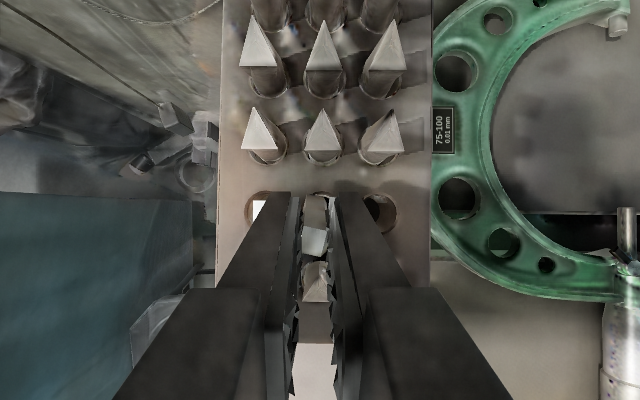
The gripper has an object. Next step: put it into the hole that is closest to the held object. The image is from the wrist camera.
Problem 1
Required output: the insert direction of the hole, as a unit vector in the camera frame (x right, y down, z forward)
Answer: [0.00, 0.03, 1.00]

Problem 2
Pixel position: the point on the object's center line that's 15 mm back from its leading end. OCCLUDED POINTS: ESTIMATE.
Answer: (314,222)

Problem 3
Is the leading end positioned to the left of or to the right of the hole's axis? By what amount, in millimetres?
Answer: 2.1 mm left

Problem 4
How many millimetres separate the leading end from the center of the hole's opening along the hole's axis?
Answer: Can't tell exactly when looking along the axis: roughly 0 to 10 mm. A look from the side would help.

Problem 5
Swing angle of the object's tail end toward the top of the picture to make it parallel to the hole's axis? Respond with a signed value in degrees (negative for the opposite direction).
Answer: 17.2

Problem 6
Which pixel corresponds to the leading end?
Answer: (314,205)

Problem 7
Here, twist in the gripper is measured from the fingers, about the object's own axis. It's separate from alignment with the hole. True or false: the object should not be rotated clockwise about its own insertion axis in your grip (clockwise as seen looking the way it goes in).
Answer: True

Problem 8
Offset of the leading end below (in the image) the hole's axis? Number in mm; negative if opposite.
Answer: -2.3

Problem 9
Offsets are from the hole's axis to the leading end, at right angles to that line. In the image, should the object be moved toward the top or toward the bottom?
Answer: Bottom

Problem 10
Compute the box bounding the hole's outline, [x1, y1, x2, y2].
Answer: [302, 193, 341, 232]

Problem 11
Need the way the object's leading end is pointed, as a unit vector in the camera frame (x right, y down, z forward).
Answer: [-0.02, -0.27, 0.96]

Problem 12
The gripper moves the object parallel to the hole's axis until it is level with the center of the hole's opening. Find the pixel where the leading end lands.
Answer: (314,205)
